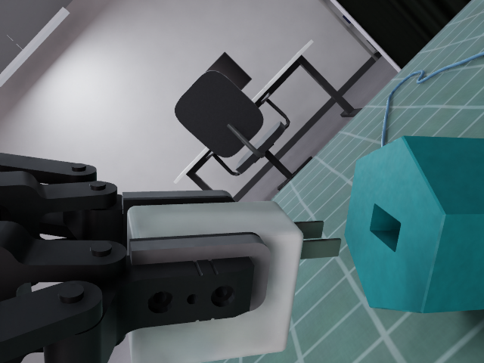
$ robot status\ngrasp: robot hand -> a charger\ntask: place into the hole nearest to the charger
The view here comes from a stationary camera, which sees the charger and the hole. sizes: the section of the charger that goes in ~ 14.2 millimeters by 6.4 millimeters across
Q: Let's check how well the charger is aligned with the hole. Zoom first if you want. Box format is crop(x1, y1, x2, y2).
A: crop(244, 100, 484, 340)
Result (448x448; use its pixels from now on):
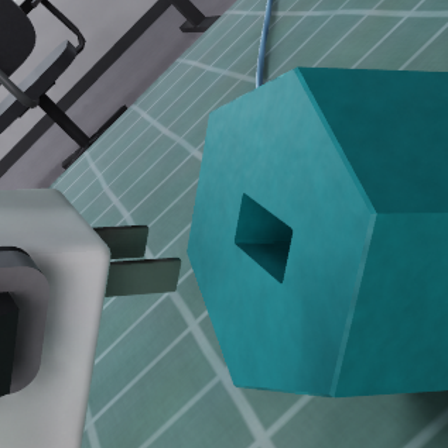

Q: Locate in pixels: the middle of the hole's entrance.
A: [261, 236]

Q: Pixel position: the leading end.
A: [161, 257]

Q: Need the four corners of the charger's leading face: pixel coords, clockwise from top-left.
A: [146, 223], [183, 260], [176, 292], [141, 254]

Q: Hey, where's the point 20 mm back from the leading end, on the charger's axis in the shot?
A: [57, 263]

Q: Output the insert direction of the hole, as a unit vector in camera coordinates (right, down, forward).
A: [0.97, 0.01, 0.24]

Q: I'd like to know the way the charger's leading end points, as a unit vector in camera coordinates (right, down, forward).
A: [0.95, -0.02, 0.30]

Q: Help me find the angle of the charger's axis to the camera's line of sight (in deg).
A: 62°

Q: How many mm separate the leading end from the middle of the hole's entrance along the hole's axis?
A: 23.9 mm

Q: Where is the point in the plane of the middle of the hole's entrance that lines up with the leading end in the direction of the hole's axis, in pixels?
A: [280, 254]

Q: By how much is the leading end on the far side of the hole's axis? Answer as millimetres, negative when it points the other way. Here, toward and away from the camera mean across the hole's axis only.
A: -6.3

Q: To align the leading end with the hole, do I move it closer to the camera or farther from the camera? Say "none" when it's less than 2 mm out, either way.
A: Farther

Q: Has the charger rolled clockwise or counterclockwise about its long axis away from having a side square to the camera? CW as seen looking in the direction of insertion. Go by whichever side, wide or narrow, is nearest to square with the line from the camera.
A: Clockwise

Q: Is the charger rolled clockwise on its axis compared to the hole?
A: Yes

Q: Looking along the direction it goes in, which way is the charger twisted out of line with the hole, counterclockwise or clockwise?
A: It's twisted 3° clockwise out of line.

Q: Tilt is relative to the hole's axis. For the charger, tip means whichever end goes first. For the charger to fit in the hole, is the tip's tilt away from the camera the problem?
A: Yes

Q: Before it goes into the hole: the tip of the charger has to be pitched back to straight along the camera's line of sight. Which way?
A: Toward the lens

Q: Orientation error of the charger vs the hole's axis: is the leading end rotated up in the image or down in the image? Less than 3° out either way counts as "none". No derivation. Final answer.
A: none

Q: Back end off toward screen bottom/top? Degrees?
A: Toward screen bottom, 2°
